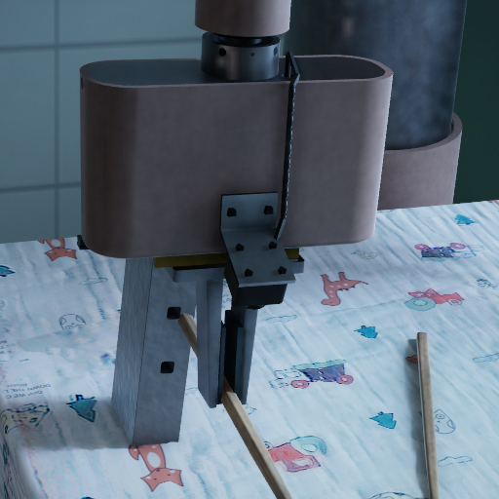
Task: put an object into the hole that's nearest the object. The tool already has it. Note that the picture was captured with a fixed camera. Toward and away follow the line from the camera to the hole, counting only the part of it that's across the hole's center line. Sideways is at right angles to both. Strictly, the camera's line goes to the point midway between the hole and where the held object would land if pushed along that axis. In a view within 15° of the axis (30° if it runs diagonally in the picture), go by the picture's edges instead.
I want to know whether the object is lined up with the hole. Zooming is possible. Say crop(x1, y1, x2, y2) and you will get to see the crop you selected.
crop(140, 270, 240, 370)
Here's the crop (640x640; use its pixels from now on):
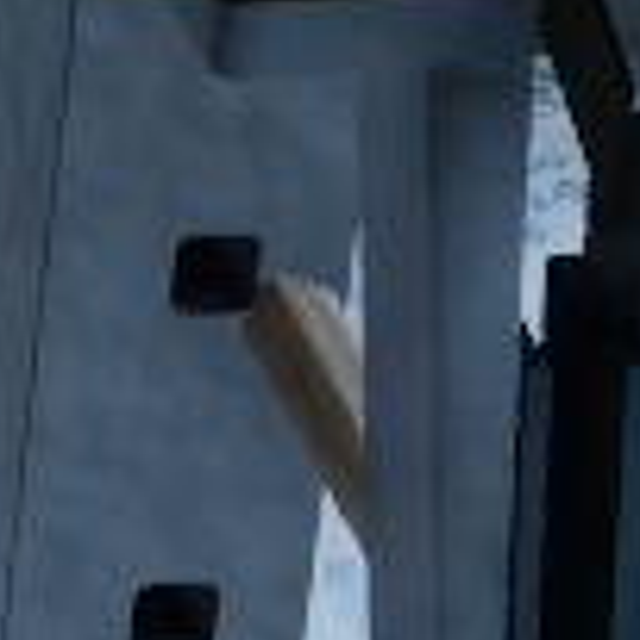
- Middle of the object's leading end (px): (281, 303)
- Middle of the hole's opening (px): (215, 274)
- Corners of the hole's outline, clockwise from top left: (176, 236), (264, 232), (254, 312), (167, 316)
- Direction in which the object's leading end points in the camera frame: [-0.30, -0.43, 0.85]
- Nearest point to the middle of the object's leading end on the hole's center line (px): (249, 330)
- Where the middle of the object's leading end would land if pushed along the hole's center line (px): (246, 247)

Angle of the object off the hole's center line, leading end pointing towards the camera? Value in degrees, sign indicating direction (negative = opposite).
-1

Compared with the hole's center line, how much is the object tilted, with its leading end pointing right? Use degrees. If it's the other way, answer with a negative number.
1

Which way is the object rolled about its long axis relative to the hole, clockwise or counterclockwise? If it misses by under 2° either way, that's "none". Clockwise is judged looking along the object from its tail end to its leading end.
Clockwise
